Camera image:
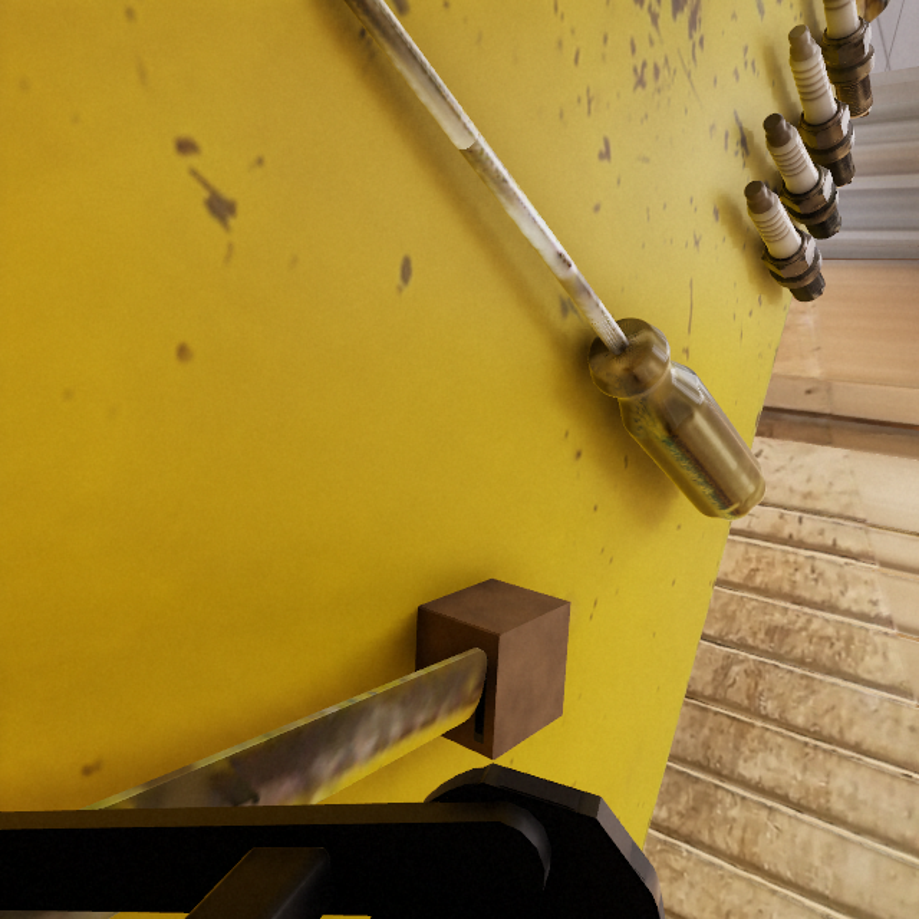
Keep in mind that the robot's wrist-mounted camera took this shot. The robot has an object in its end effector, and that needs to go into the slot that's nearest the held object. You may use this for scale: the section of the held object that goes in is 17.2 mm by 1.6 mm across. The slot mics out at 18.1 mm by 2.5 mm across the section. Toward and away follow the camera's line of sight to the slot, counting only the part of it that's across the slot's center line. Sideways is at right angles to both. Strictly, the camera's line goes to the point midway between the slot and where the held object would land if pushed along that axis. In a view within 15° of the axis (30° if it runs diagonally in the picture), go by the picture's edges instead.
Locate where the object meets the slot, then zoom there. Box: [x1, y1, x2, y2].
[280, 490, 610, 820]
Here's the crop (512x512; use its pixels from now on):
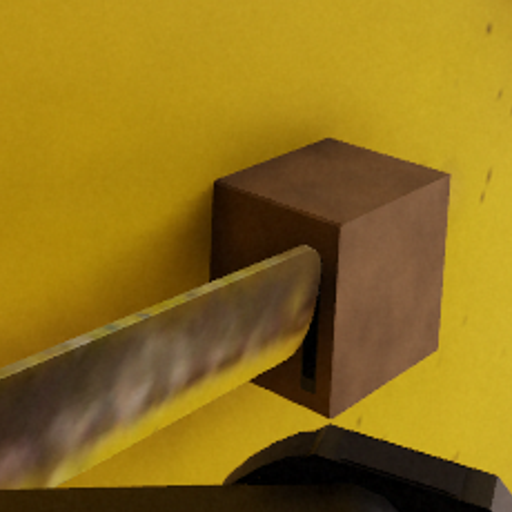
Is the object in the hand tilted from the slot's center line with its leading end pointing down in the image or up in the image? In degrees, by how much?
1 degree down
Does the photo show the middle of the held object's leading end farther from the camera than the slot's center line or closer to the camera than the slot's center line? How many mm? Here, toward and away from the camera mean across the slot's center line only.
4 mm closer
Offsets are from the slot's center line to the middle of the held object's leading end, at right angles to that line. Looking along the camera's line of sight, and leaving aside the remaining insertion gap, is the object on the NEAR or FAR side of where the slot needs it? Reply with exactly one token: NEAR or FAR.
NEAR
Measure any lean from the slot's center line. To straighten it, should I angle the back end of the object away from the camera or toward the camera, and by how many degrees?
Away from the camera, 12 degrees
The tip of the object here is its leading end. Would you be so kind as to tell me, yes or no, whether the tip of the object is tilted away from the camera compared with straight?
Yes
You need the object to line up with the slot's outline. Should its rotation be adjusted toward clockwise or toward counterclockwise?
It should be adjusted toward counterclockwise.
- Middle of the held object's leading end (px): [313, 293]
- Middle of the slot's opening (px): [311, 324]
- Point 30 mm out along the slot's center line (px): [175, 398]
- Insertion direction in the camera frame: [0.63, -0.12, 0.77]
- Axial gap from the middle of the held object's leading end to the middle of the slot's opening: 1 mm
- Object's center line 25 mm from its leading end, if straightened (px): [201, 351]
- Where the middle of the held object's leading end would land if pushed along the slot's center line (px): [317, 290]
